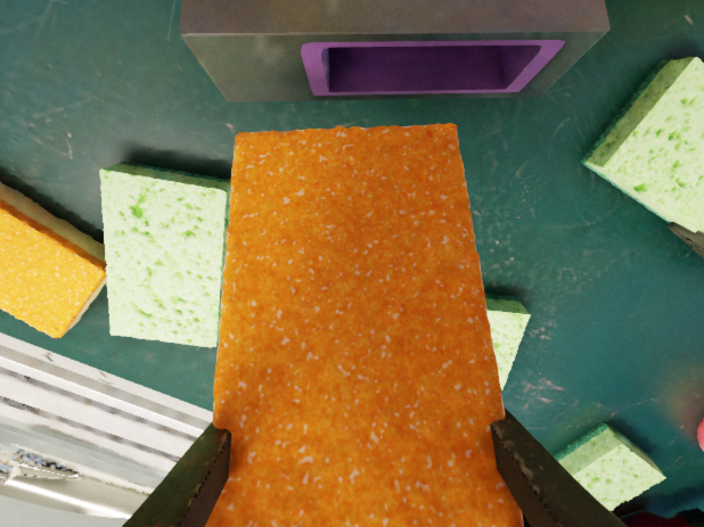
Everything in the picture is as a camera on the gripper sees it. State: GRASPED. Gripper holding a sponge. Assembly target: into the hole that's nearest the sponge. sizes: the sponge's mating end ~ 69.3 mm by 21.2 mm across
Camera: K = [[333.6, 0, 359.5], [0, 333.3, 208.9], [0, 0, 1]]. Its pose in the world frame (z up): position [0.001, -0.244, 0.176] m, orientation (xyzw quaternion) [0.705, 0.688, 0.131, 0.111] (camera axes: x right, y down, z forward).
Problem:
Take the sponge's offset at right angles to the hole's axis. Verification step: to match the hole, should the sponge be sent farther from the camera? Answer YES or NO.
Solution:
YES

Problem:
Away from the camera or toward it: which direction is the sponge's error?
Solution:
Toward the camera.

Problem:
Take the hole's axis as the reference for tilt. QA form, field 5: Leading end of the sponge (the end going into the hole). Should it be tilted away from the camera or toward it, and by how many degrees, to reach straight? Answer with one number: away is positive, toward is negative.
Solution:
-8°

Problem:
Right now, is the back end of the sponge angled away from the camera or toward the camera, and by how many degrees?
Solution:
Toward the camera, 8 degrees

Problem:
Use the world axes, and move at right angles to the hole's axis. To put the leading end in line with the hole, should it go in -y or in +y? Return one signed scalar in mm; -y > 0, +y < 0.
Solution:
-29.6

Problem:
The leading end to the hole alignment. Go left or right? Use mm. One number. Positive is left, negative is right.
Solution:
-28.7

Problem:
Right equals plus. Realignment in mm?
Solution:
28.7 mm

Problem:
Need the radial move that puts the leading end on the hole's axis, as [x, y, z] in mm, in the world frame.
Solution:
[2.9, 29.6, -4.8]

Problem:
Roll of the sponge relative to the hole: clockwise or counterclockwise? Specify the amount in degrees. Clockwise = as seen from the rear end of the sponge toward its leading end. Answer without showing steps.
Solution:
counterclockwise, 1°

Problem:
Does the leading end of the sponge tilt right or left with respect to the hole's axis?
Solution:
left

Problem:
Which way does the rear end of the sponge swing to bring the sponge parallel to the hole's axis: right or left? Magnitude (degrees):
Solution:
left, 2°

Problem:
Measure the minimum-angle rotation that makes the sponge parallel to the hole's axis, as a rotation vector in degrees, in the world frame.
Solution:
[0, 8, -1]

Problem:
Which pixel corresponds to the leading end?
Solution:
(346, 141)

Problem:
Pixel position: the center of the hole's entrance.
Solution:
(424, 70)

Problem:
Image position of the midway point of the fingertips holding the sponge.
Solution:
(359, 408)

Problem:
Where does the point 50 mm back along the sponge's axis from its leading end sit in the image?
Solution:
(353, 294)

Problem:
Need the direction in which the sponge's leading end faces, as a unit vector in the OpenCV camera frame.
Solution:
[-0.05, -0.94, 0.33]

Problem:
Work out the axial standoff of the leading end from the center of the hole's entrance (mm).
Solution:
29.8 mm

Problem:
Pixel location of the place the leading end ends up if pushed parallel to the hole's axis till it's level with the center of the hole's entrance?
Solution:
(344, 62)

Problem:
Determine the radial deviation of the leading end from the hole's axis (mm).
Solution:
30.1 mm
